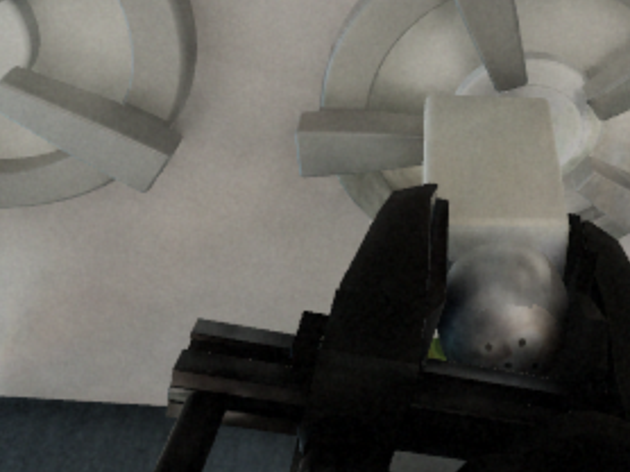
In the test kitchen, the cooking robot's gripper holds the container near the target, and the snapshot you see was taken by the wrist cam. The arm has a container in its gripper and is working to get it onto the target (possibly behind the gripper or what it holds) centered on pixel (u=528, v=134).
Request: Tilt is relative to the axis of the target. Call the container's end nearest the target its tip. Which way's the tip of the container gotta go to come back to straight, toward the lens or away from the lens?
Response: Toward
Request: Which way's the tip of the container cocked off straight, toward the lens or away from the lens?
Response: Away
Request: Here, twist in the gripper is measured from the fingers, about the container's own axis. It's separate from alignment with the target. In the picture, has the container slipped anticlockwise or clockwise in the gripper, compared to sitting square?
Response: anticlockwise
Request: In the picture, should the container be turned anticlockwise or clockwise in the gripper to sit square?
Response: clockwise
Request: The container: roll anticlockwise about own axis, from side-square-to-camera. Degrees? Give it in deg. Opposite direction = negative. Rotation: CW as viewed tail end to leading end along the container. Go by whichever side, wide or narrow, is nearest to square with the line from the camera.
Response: -6.6
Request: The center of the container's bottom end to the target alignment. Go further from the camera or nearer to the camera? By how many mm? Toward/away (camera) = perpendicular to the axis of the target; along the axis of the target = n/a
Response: further, 10.5 mm
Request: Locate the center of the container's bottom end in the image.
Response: [485, 150]
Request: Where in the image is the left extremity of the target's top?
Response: [472, 143]
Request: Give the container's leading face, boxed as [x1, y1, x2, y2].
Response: [422, 93, 550, 204]
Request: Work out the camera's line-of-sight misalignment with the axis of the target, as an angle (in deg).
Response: 37.0°
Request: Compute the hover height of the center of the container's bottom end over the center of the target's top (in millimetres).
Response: 18.6 mm
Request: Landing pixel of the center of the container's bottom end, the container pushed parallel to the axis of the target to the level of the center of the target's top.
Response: [481, 113]
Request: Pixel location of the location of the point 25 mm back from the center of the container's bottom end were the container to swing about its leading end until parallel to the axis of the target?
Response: [490, 211]
